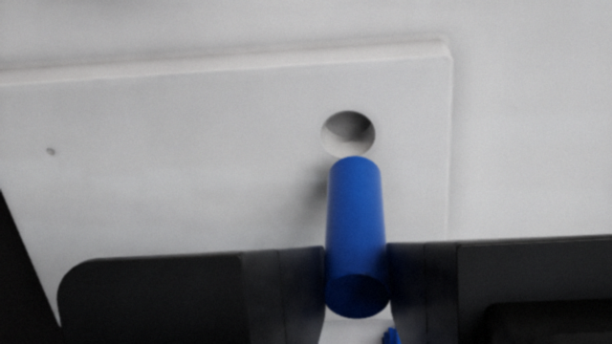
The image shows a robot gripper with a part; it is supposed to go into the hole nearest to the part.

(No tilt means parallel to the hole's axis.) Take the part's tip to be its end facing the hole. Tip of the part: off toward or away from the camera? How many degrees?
Toward, 2°
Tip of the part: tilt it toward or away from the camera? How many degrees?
Away, 2°
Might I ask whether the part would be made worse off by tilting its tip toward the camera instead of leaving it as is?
Yes
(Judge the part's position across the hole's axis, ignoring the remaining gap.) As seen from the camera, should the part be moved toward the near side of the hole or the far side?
near
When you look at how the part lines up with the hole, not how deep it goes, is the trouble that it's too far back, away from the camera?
Yes
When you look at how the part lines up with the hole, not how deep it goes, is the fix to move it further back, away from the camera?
No
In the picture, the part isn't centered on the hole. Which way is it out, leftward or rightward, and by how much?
Rightward, 1.8 mm
